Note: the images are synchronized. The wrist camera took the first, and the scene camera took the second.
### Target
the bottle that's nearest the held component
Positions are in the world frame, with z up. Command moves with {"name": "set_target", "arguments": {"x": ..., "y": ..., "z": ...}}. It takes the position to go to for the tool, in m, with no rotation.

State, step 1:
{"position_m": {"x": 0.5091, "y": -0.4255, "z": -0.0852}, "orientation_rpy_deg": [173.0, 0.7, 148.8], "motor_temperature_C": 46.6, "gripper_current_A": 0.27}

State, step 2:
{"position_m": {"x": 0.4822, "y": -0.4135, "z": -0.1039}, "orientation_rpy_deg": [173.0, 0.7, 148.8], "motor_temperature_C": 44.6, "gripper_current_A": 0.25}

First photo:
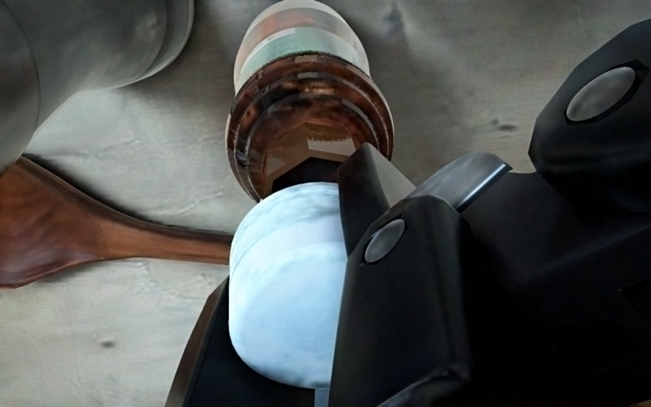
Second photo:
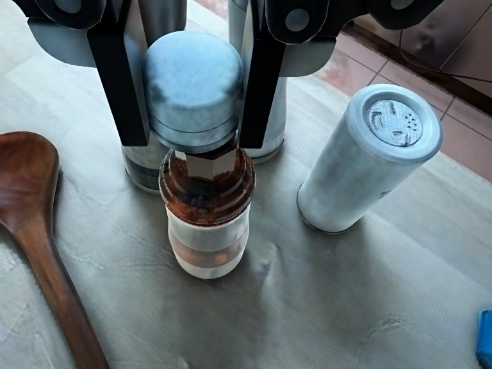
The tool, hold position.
{"name": "set_target", "arguments": {"x": 0.4822, "y": -0.4135, "z": -0.1039}}
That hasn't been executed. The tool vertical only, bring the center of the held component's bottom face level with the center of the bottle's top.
{"name": "set_target", "arguments": {"x": 0.4822, "y": -0.4135, "z": -0.1149}}
